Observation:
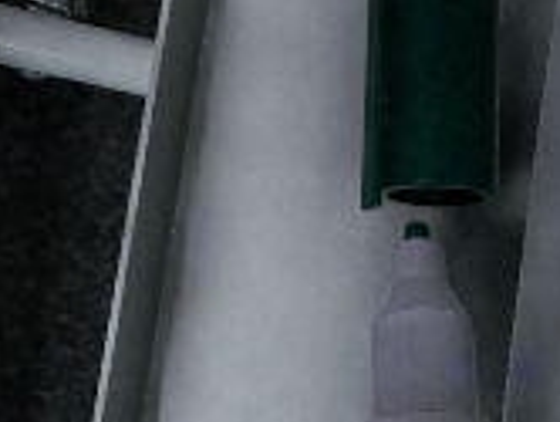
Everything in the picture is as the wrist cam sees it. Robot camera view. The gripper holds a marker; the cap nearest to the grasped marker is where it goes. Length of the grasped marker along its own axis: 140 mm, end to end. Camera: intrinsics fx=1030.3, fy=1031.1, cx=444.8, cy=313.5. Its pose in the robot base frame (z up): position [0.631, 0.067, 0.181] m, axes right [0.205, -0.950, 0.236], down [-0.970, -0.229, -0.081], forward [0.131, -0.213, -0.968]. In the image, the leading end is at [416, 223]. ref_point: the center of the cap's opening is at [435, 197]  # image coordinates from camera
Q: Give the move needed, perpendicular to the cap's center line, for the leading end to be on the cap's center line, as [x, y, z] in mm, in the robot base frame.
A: [0.7, -3.5, -3.7]
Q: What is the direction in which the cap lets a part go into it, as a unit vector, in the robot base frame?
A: [0.98, 0.18, 0.01]
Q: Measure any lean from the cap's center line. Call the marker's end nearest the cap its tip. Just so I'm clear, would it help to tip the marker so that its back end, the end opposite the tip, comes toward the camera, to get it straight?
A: No
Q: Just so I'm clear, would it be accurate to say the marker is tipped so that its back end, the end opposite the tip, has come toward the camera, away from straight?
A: Yes
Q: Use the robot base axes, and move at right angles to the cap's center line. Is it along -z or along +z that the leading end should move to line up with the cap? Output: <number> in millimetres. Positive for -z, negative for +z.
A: 4
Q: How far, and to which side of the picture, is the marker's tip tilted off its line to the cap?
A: 4° to the left
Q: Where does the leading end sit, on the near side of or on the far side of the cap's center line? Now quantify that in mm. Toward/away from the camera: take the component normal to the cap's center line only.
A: Hard to tell from this view: probably between 11 mm to the near side and 0 mm. A closer look or another angle would help.
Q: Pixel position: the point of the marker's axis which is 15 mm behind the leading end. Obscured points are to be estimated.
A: [420, 322]
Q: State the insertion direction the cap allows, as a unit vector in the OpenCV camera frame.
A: [0.03, -1.00, 0.08]
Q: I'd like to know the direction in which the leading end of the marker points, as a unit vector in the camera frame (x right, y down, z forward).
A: [-0.05, -0.91, 0.40]
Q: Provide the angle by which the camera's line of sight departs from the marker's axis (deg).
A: 61
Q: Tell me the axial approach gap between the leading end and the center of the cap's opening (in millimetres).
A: 5
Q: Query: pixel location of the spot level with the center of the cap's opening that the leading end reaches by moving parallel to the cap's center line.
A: [417, 190]
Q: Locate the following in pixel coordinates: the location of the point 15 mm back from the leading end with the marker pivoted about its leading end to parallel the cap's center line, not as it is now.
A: [412, 330]
